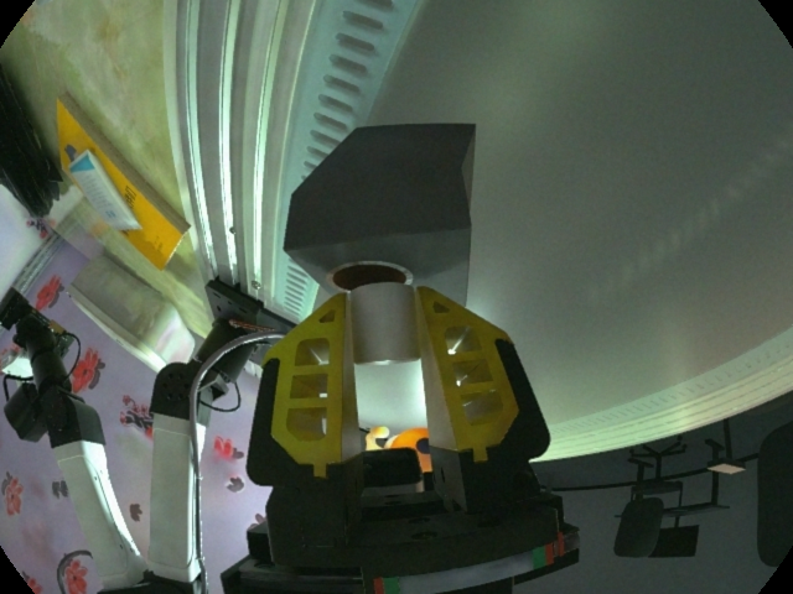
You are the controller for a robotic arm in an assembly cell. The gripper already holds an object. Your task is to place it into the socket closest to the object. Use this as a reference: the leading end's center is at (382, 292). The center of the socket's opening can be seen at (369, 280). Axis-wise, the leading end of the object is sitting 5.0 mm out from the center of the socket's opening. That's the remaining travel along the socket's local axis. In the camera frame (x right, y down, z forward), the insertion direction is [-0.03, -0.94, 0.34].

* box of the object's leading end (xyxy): [349, 282, 414, 300]

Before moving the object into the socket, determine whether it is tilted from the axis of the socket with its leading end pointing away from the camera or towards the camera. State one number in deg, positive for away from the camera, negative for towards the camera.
-5

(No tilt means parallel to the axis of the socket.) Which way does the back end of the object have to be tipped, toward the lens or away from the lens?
Toward the lens
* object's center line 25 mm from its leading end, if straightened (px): (383, 359)
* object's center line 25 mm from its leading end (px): (387, 360)
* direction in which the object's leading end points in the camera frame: [-0.09, -0.96, 0.25]
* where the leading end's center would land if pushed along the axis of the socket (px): (381, 280)
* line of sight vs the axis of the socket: 67 degrees

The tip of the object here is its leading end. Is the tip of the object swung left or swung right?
It's swung left.

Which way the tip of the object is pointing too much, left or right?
It points too much to the left.
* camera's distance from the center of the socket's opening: 12.1 cm
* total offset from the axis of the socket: 4.6 mm
